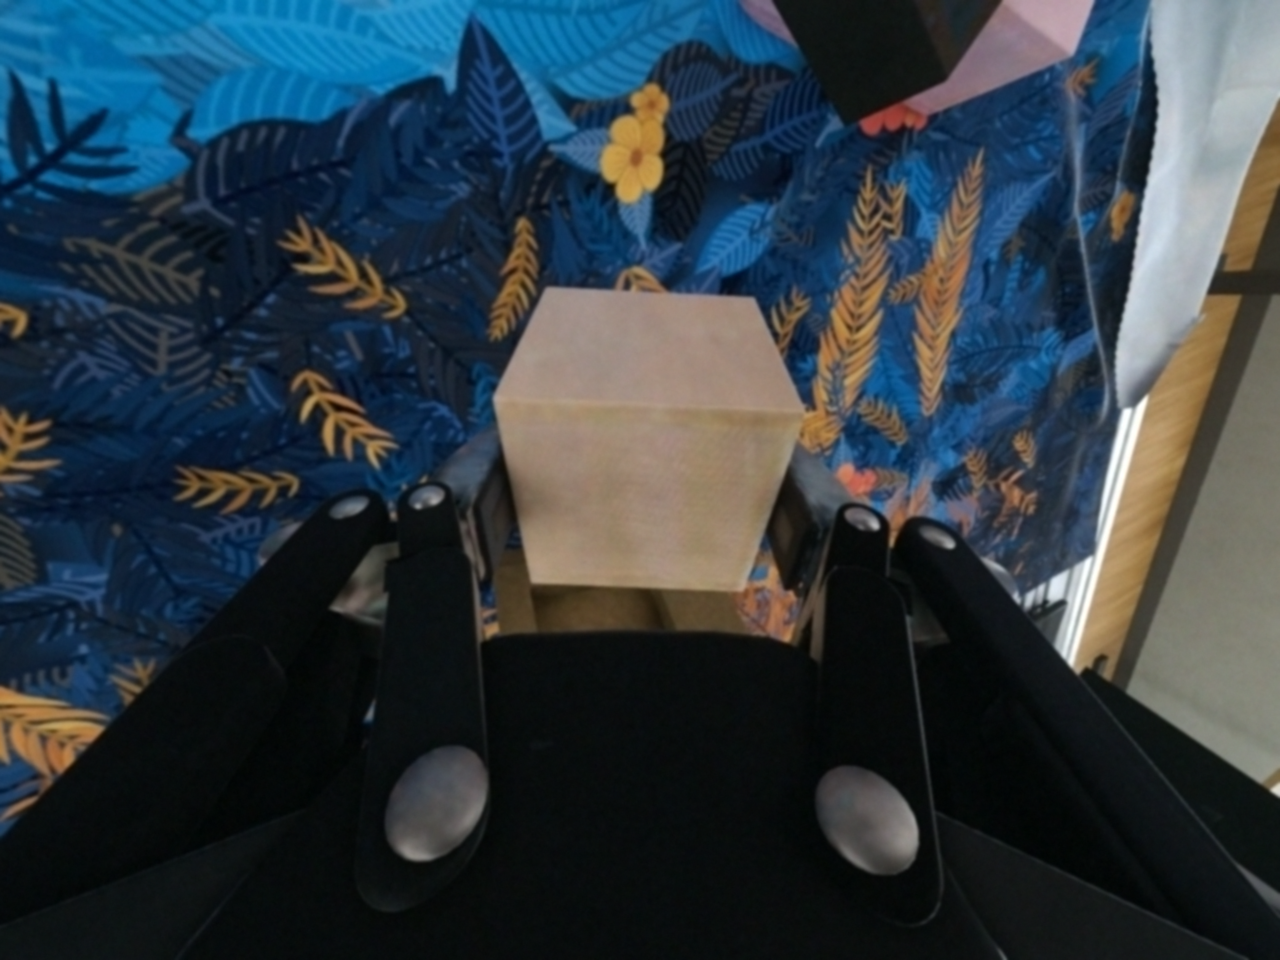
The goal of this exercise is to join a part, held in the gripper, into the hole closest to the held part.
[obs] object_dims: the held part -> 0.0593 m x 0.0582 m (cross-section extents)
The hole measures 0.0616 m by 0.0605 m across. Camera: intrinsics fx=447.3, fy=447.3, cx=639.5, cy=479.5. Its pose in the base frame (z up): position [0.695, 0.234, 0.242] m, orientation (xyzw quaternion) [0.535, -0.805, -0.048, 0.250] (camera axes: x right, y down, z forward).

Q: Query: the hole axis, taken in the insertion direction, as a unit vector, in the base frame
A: [-0.86, 0.31, -0.41]
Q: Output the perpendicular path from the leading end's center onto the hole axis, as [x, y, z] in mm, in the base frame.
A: [0.0, 0.7, 0.4]
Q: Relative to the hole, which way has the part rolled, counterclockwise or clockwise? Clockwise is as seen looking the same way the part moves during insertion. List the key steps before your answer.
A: Across its leading end, its midline runs from (548, 508) to (730, 516)
Matched to the hole, that would run from (548, 532) to (721, 494)
So it's rolled about 20° clockwise
So: clockwise
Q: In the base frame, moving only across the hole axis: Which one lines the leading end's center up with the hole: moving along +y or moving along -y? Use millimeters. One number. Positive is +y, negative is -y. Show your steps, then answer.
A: Move right ≈ -0.4 mm, along [-0.49, -0.76, 0.44]
Move farther from the camera ≈ -0.7 mm, along [0.18, -0.57, -0.80]
y: -0.4 × -0.76 + -0.7 × -0.57 = 0.7 mm
So: 0.7
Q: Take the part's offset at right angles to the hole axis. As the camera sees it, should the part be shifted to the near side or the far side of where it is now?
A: the near side
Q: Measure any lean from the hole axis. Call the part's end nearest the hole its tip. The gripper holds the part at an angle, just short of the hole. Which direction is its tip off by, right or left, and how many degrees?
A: Right, 7 degrees
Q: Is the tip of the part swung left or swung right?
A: It's swung right.
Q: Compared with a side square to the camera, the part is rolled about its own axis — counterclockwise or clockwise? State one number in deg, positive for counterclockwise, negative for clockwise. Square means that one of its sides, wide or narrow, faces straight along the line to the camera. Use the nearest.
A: 1
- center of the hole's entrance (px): (609, 631)
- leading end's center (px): (639, 512)
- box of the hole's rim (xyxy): [529, 564, 696, 722]
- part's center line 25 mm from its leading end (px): (643, 452)
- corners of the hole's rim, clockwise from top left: (529, 587), (650, 564), (696, 679), (553, 722)
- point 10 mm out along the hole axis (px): (611, 621)
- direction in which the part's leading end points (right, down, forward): [-0.04, 0.74, 0.68]
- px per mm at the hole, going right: 2.2
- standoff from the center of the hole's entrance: 81.8 mm
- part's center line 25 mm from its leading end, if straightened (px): (653, 455)
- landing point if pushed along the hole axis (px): (610, 630)
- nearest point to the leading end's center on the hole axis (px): (638, 513)
